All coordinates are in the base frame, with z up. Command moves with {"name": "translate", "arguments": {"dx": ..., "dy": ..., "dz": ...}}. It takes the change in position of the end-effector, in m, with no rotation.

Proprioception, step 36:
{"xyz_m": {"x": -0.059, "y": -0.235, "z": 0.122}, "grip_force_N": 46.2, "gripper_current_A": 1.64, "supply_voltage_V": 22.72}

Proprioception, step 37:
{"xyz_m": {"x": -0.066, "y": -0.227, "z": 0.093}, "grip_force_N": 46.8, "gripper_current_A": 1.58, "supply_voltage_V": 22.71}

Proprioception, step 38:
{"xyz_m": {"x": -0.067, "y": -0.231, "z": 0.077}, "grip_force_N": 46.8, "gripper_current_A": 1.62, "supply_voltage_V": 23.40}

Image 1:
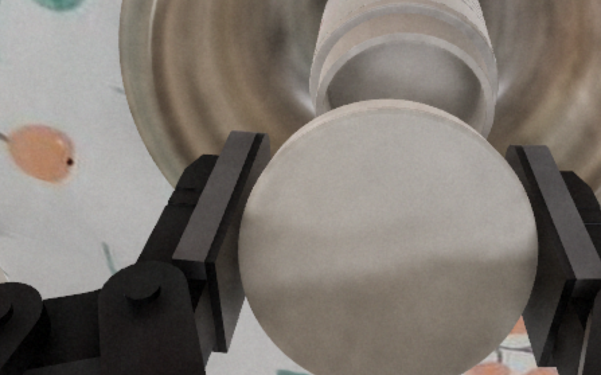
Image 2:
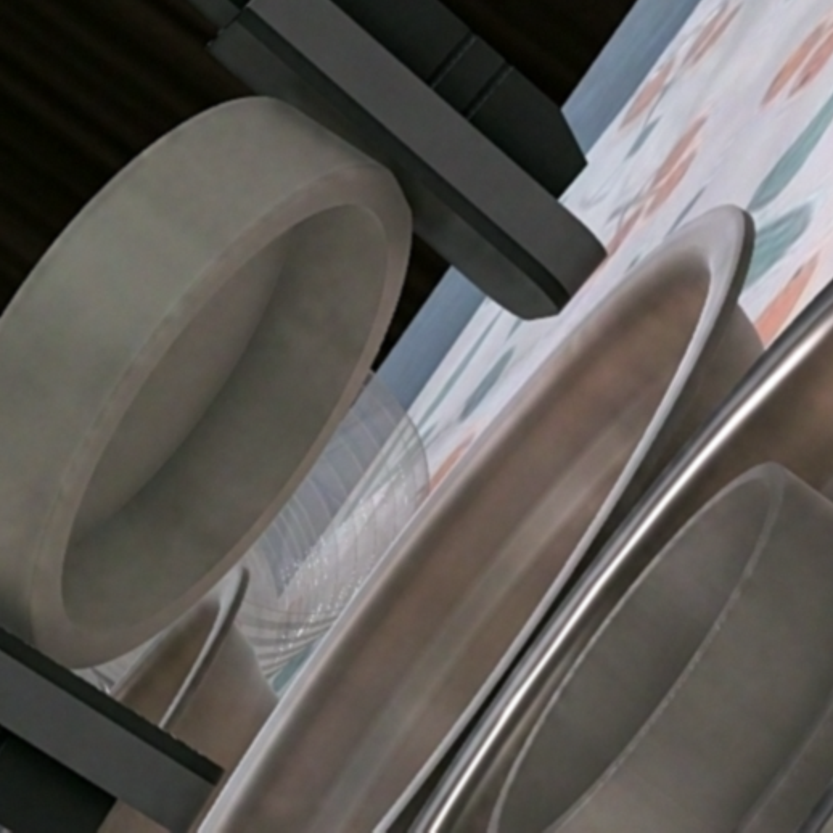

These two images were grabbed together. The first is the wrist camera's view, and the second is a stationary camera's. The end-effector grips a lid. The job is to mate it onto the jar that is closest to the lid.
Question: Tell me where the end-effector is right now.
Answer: {"x": -0.067, "y": -0.231, "z": 0.077}
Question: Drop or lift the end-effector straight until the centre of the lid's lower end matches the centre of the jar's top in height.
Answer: {"name": "translate", "arguments": {"dx": 0.000, "dy": 0.000, "dz": -0.041}}
